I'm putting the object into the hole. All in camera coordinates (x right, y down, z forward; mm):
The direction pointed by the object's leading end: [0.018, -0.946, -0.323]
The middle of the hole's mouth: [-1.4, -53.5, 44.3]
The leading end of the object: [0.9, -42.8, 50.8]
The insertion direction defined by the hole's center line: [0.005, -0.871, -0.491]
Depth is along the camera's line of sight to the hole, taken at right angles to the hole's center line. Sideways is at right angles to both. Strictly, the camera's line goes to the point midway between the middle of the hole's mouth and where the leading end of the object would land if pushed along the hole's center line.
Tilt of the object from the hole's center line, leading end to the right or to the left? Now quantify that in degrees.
Right, 1°
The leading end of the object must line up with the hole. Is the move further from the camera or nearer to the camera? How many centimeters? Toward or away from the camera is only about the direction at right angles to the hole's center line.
Nearer, 0.04 cm
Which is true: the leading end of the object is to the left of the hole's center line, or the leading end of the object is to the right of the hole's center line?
Right
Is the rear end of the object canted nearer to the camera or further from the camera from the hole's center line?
Nearer
